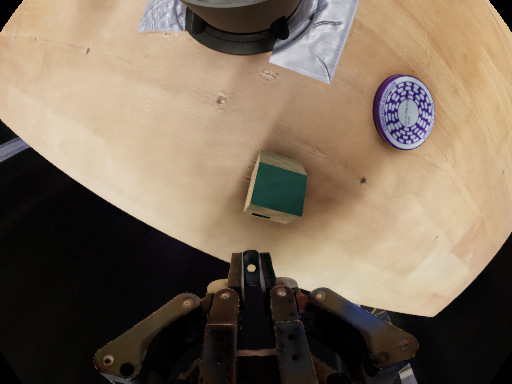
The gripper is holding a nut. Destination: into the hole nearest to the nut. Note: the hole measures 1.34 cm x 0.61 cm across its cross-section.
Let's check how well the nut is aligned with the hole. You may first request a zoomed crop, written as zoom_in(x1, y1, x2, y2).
zoom_in(190, 190, 320, 320)
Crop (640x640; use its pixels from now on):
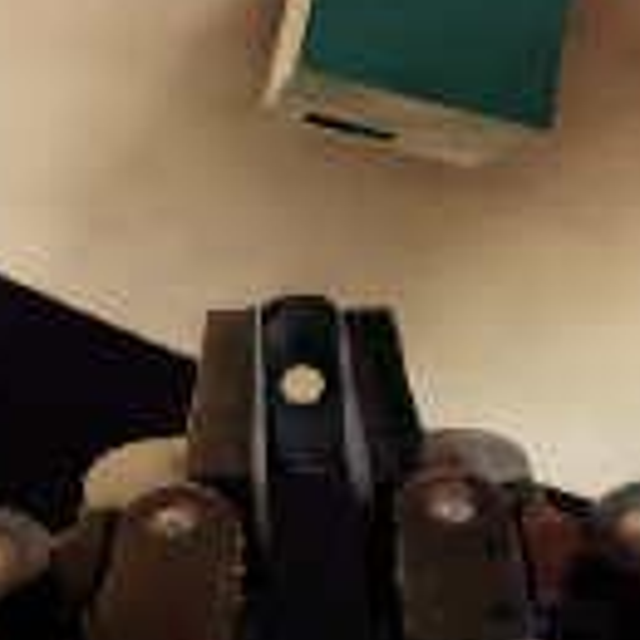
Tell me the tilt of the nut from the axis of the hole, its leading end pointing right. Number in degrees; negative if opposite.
-14.7
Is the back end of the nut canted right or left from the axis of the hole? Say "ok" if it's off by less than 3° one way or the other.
right
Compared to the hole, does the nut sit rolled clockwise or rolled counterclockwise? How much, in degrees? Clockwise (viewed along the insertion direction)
Can't tell exactly from this view: somewhere between 1.0° counterclockwise and 28.0° counterclockwise. I'd look again from closer, or from another side.
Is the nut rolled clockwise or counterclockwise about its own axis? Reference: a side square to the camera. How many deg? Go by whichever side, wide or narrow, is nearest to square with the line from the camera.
Hard to tell from this view: probably between 17.0° clockwise and 10.0° counterclockwise. I'd look again from closer, or from another side.
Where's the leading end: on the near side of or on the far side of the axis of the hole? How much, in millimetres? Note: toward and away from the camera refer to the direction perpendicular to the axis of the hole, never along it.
Can't tell exactly from this view: probably between 2.0 mm to the near side and 12.0 mm to the far side. I'd look again from closer, or from another side.
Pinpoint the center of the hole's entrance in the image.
x=349, y=128
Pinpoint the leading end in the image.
x=298, y=295
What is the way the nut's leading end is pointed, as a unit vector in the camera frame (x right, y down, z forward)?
[-0.05, -0.95, 0.32]
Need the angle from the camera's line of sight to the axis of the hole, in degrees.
76.7
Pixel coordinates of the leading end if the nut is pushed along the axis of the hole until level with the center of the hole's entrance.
x=334, y=128
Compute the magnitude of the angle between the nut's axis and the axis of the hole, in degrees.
14.7
